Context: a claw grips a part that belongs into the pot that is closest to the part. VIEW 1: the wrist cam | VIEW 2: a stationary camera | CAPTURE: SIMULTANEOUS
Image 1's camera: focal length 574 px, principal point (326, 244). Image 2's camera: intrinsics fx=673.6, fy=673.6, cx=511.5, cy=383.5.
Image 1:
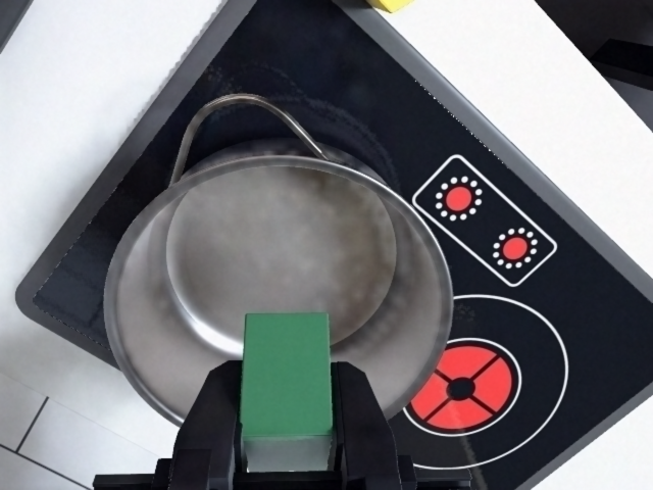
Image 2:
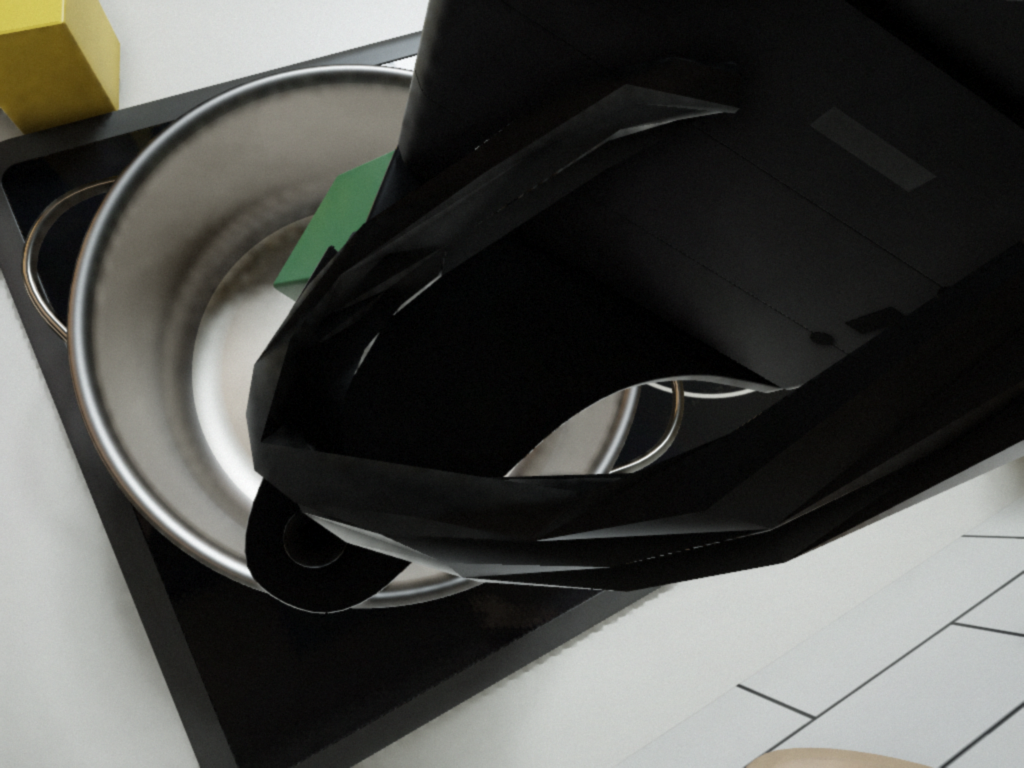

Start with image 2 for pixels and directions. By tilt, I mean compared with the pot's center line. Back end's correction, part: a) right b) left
b
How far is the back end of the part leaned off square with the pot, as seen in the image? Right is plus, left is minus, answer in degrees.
27°
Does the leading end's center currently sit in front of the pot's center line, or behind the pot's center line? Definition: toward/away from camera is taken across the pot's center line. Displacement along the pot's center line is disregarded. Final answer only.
behind
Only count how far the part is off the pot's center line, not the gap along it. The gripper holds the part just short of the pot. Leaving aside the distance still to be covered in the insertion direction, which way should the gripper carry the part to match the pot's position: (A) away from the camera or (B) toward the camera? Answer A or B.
B
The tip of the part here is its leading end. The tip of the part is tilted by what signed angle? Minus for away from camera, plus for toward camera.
-13°
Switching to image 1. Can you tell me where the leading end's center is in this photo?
(287, 339)
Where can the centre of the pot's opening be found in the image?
(282, 323)
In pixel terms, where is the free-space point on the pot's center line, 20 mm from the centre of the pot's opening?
(282, 357)
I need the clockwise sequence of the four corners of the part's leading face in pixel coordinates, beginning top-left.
(245, 312), (328, 311), (323, 362), (253, 363)
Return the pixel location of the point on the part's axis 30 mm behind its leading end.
(287, 429)
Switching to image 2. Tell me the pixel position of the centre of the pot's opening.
(382, 312)
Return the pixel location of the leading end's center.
(384, 286)
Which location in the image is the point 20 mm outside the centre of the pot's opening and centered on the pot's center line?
(385, 279)
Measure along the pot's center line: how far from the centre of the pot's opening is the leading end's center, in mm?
10.9 mm
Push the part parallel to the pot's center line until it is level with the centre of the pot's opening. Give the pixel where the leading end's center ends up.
(383, 304)
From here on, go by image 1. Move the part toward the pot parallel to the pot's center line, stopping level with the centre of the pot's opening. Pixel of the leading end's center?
(287, 321)
